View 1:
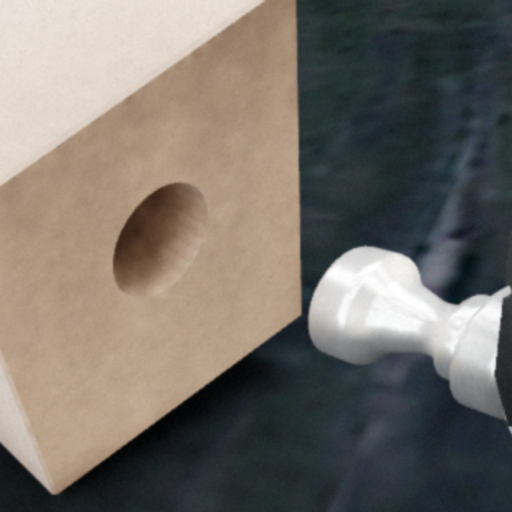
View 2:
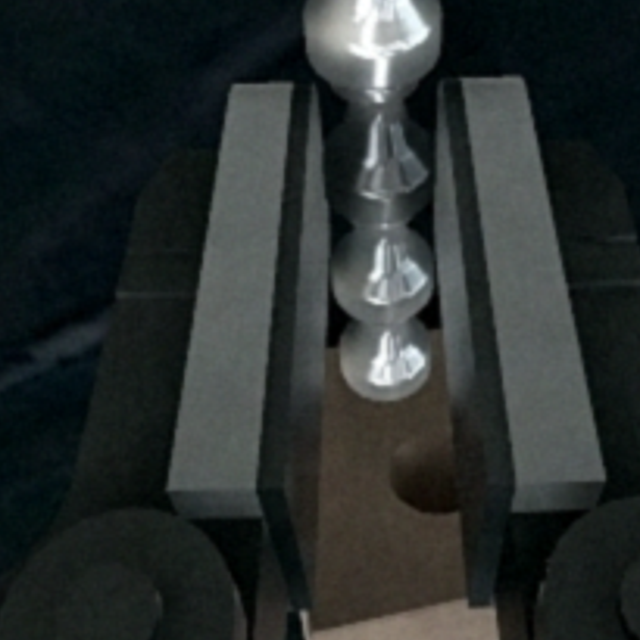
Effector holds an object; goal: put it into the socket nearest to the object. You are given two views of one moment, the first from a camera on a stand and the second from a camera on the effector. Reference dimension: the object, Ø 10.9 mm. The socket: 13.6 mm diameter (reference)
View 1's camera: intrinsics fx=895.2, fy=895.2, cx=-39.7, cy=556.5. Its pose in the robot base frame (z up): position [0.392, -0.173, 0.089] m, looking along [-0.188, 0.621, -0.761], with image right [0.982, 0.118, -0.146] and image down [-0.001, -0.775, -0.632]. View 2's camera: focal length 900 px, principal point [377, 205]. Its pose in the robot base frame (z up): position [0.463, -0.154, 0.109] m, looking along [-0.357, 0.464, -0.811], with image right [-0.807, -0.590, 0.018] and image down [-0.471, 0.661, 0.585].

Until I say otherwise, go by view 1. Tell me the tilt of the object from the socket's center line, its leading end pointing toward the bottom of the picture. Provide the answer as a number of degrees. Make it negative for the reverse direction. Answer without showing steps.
+9

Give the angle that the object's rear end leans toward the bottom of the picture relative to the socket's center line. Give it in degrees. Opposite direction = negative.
-9

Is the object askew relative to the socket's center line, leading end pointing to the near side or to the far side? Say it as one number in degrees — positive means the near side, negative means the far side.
-8

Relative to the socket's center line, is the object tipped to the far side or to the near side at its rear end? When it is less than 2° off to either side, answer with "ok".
near side

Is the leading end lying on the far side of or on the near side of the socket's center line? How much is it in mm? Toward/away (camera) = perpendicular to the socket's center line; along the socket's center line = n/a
far side, 4.9 mm

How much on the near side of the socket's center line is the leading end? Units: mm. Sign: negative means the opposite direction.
-4.9
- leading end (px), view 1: [346, 300]
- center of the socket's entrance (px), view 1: [160, 242]
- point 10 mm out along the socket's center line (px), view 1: [220, 279]
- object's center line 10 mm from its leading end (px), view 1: [430, 327]
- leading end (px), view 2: [385, 363]
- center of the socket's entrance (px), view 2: [437, 471]
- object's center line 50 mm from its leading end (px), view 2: [373, 37]
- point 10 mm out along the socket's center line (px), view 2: [438, 423]
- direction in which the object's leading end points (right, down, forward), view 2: [0.03, 0.67, 0.75]
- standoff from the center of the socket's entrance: 21.4 mm
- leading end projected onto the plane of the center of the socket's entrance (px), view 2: [388, 473]
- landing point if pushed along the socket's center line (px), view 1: [206, 220]
